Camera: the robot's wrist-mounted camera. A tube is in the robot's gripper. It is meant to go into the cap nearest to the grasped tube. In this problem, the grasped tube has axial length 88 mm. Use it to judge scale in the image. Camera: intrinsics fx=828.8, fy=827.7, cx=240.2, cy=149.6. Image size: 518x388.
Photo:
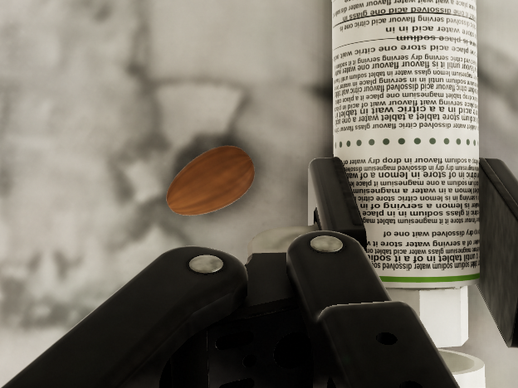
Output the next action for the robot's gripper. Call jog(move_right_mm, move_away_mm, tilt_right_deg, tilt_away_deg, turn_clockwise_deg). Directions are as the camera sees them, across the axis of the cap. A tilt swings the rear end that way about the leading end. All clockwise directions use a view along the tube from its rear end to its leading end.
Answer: jog(0.3, 0.4, 0, 0, 0)

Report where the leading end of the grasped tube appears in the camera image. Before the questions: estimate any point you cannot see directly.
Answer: (408, 338)

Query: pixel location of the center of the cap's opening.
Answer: (410, 359)

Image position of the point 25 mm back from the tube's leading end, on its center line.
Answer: (406, 213)

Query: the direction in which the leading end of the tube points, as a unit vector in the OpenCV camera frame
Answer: [0.00, 1.00, -0.05]

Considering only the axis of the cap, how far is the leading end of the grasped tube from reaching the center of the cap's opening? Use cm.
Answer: 0.4 cm

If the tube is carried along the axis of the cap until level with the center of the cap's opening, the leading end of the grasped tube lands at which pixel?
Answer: (408, 360)

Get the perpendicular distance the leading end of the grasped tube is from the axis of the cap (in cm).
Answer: 0.0

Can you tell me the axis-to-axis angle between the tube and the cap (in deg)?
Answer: 1
